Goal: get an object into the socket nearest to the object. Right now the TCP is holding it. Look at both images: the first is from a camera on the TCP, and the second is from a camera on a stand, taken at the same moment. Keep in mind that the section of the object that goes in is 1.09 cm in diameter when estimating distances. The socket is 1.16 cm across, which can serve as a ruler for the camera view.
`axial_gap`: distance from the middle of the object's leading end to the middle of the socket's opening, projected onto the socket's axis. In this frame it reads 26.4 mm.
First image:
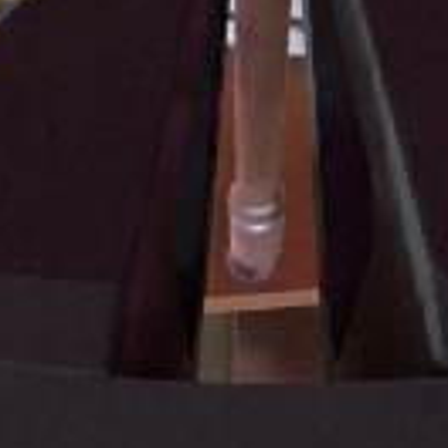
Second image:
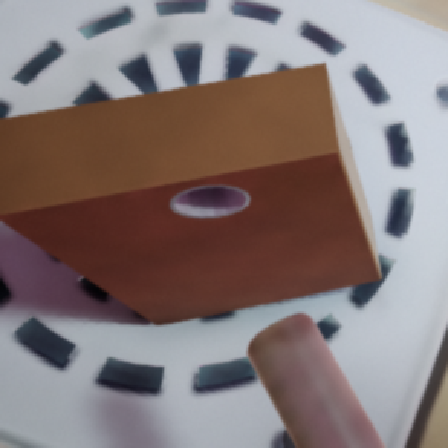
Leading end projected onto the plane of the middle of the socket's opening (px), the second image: (260, 180)
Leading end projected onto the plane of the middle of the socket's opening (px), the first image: (215, 278)
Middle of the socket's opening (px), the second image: (210, 202)
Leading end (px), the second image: (277, 330)
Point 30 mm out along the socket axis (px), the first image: (298, 223)
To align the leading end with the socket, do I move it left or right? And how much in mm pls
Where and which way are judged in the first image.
Right, 8.9 mm
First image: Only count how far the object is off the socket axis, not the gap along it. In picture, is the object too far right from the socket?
No
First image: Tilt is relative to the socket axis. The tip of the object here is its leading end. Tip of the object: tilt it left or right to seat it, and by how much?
Left by 21°
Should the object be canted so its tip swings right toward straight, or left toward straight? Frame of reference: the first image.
Left
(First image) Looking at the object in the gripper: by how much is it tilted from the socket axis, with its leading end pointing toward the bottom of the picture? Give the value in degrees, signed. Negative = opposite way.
+1
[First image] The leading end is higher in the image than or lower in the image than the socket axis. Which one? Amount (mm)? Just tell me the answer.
Lower, 6.1 mm
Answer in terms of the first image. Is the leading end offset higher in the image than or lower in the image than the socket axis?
Lower
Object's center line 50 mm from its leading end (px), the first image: (258, 164)
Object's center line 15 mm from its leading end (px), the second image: (323, 414)
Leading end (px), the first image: (255, 248)
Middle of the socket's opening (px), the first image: (249, 259)
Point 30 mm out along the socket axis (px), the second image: (223, 373)
